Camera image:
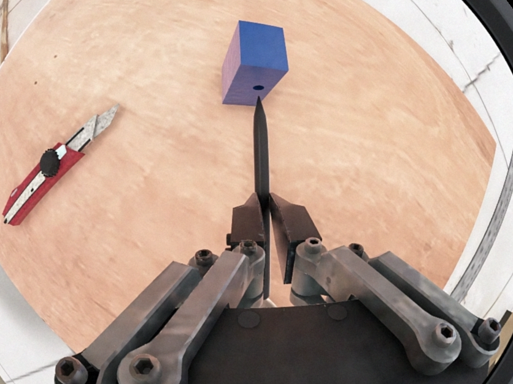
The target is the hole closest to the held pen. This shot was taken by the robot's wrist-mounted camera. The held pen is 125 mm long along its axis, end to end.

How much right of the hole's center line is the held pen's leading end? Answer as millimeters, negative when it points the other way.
0
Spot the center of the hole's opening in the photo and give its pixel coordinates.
(258,87)
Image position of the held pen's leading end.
(258,96)
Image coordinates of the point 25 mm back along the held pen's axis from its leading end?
(260,134)
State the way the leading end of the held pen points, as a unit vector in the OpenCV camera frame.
[-0.02, -1.00, -0.03]
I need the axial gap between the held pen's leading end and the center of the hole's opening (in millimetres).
7 mm
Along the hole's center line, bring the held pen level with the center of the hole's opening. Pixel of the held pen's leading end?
(258,85)
